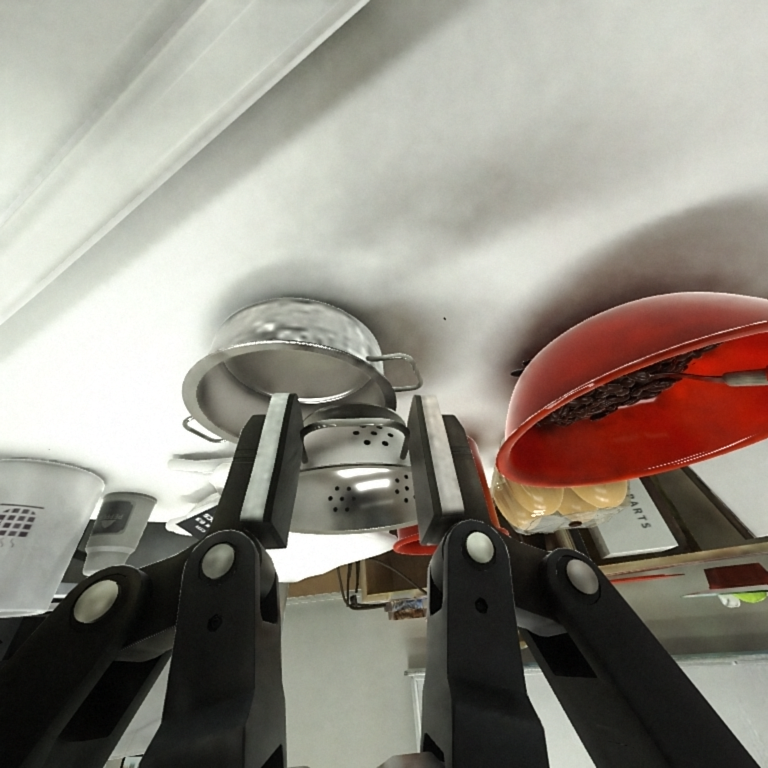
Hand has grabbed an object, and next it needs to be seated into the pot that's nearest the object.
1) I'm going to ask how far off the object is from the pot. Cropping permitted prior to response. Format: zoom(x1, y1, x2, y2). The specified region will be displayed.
zoom(80, 280, 520, 720)
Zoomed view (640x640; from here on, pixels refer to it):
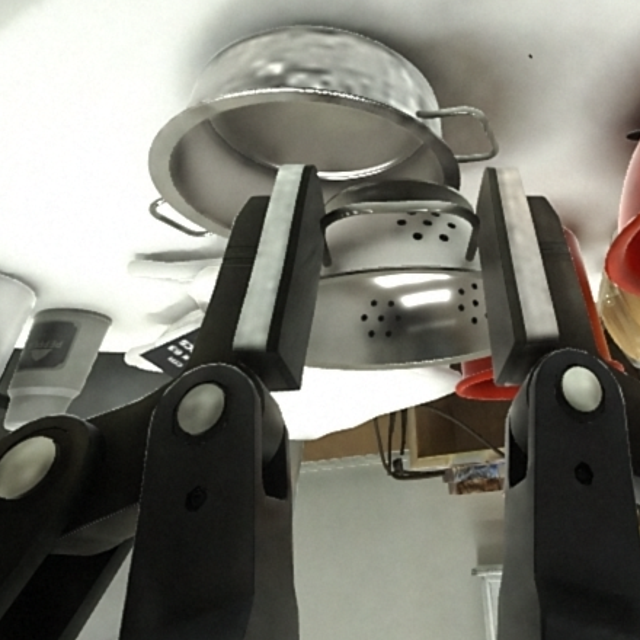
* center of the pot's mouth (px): (315, 193)
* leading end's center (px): (398, 220)
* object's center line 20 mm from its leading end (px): (399, 272)
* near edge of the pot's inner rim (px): (306, 102)
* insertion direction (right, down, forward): [-0.08, -0.80, 0.60]
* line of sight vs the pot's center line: 58°
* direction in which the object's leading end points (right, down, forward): [-0.08, -0.79, 0.61]
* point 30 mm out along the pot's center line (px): (306, 277)
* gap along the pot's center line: 4.0 mm
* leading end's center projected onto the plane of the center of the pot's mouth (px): (398, 211)

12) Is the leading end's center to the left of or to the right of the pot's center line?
right

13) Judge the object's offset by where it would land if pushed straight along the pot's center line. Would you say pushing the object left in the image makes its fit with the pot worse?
No

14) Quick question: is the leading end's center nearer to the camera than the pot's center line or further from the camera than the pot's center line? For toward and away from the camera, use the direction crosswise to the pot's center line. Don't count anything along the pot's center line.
further

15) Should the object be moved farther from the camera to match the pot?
No
